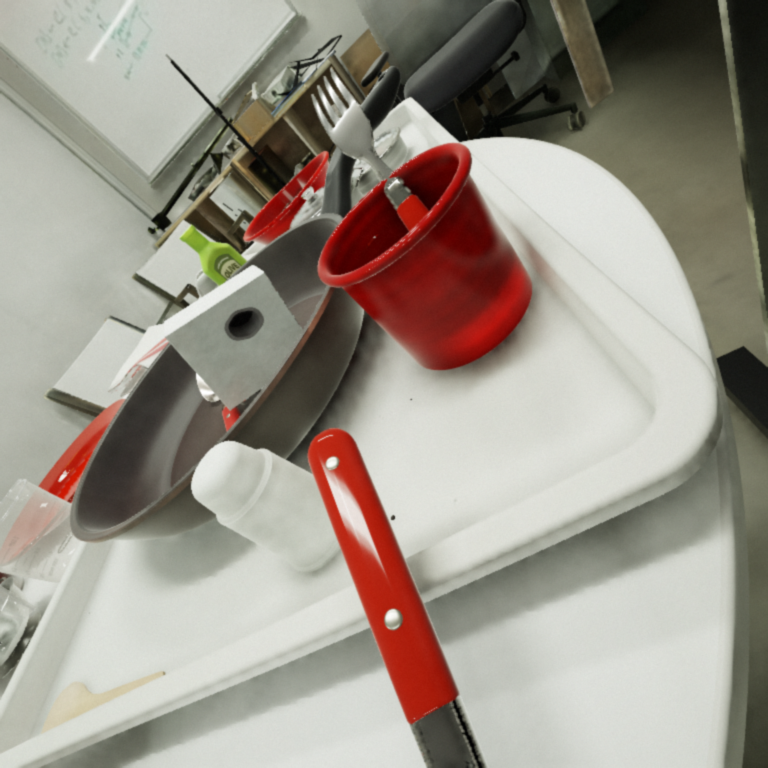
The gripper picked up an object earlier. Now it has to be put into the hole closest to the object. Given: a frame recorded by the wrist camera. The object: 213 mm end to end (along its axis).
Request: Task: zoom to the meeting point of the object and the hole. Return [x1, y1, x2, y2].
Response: [130, 200, 500, 570]
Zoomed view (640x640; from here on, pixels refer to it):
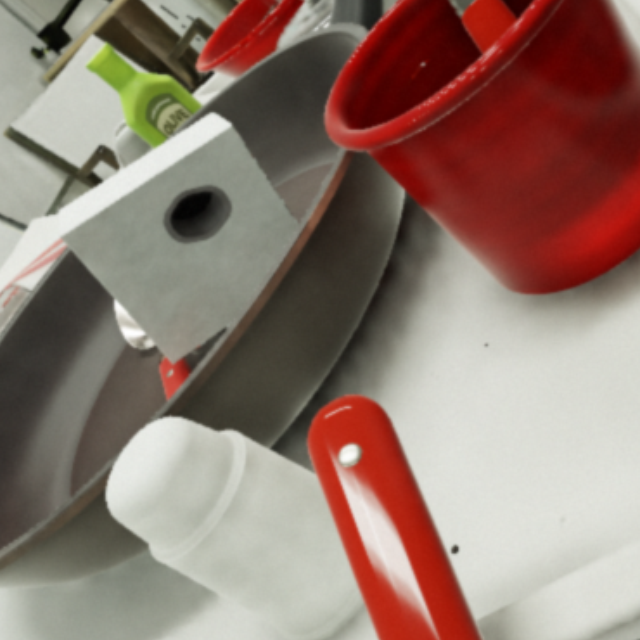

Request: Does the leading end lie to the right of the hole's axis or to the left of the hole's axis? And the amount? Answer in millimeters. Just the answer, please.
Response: 0.3 mm left

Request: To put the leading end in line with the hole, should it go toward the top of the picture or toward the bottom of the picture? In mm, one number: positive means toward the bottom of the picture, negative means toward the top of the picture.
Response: 2.6

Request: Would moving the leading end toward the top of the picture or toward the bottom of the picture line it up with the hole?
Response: down

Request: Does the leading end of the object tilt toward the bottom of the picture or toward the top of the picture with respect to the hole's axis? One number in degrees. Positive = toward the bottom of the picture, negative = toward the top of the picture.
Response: -22
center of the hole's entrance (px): (198, 214)
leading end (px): (336, 403)
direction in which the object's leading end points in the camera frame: [-0.38, -0.66, 0.64]
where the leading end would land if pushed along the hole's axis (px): (196, 208)
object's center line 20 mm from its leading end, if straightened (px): (370, 450)
